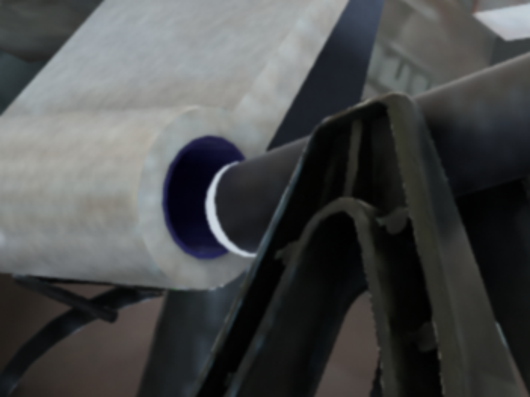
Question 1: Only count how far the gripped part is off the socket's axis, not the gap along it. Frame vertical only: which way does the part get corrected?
Toward the top

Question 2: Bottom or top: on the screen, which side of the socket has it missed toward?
bottom

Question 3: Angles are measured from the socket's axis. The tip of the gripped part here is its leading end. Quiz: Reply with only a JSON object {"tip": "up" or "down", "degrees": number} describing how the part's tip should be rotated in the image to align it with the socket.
{"tip": "up", "degrees": 14}

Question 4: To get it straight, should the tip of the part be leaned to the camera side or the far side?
Lean it 4° to the camera side.

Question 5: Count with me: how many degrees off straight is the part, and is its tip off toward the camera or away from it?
4 degrees, away from the camera.

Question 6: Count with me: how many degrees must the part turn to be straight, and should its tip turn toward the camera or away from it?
4 degrees, toward the camera.
